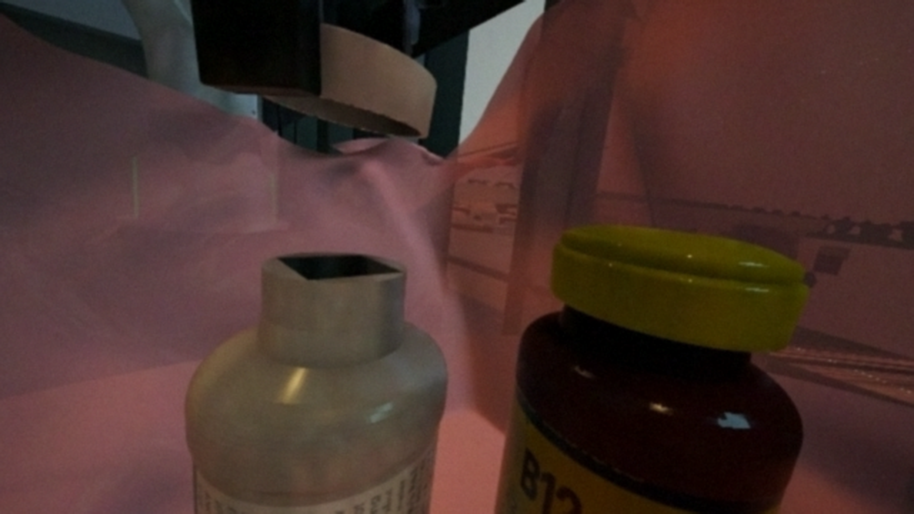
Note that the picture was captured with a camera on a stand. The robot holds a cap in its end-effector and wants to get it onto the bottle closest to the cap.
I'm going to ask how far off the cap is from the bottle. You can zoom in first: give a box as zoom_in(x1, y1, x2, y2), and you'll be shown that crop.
zoom_in(170, 0, 510, 340)
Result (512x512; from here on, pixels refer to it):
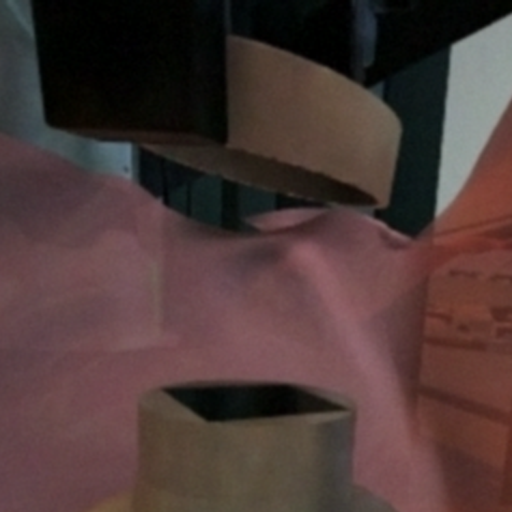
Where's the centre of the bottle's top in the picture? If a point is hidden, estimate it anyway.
[255, 398]
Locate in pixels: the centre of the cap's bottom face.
[270, 177]
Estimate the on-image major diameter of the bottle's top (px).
220 px
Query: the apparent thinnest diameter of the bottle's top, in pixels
46 px
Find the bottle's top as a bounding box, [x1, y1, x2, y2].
[138, 379, 357, 426]
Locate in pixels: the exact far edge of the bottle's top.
[257, 380]
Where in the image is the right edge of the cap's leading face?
[385, 207]
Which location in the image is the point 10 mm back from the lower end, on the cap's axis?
[279, 111]
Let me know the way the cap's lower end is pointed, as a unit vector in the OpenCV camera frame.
[-0.20, 0.96, 0.21]
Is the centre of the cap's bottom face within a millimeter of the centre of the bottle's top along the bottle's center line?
No
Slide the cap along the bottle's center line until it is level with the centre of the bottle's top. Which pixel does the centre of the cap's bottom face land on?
[260, 383]
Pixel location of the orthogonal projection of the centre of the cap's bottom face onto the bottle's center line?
[267, 158]
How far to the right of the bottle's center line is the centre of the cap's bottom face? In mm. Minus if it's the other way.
+0.5
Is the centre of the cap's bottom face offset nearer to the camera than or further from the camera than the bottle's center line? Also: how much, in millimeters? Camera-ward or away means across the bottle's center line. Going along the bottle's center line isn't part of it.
Further, 12.2 mm
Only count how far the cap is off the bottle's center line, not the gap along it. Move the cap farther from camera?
No
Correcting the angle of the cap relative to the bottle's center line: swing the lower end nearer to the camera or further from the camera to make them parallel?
Nearer
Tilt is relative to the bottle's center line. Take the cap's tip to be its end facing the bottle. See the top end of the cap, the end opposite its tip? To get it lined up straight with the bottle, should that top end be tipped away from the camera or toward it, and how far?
Away from the camera, 4 degrees.
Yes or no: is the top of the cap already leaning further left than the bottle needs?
no
